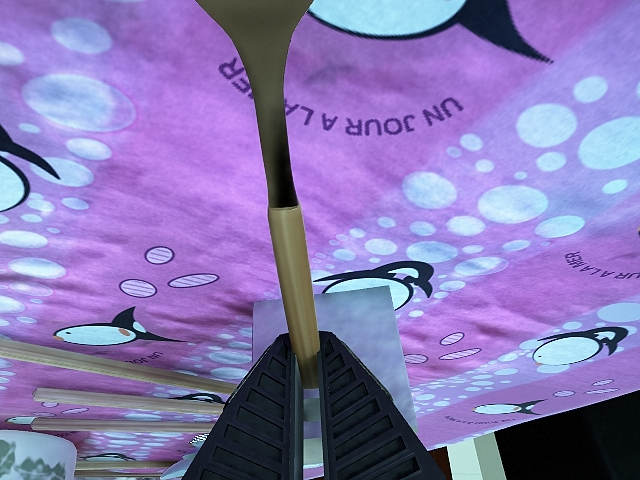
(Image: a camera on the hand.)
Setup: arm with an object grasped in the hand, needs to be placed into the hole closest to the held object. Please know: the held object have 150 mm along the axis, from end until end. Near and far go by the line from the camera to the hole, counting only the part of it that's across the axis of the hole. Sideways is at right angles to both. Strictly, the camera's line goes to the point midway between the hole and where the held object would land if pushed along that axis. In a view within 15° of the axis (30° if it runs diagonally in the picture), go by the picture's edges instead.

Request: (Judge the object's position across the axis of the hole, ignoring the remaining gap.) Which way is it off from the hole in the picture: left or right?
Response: Right

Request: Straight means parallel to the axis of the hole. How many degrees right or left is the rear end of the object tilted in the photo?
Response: 6° right.

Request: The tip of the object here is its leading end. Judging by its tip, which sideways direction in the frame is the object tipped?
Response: Left

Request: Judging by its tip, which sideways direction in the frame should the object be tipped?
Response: Right
